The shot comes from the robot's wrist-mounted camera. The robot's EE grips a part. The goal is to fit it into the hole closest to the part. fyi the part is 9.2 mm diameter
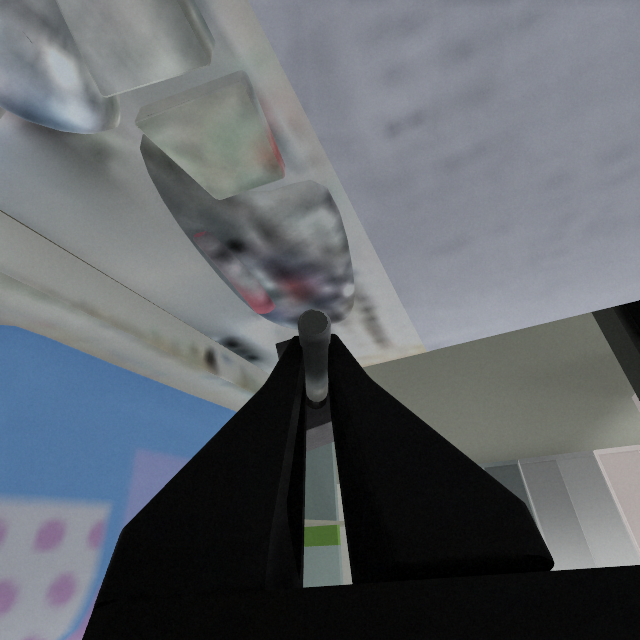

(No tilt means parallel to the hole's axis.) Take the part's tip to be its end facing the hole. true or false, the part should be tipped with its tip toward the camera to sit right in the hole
true

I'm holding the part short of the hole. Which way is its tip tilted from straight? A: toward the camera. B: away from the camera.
B

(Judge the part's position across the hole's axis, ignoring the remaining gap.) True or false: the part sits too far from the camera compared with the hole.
False
